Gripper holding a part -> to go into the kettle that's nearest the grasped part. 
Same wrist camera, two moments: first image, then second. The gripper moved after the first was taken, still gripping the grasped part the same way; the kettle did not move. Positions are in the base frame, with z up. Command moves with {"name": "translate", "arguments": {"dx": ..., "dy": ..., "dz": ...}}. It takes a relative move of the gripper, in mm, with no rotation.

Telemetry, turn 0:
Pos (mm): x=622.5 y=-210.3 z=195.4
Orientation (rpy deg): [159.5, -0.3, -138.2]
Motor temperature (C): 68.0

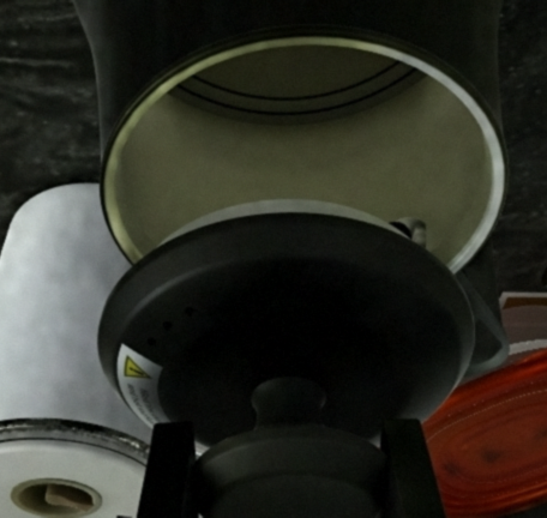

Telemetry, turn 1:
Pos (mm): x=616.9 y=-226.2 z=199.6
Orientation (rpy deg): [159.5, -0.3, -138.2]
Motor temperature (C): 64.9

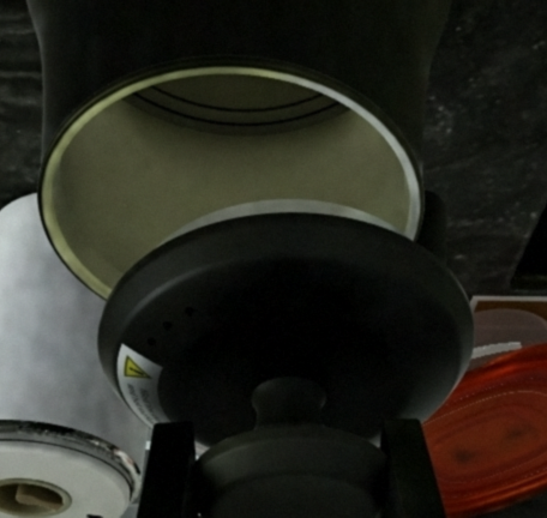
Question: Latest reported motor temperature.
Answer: 64.9 C

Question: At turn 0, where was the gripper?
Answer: x=622.5 y=-210.3 z=195.4

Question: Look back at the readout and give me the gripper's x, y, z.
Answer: x=616.9 y=-226.2 z=199.6
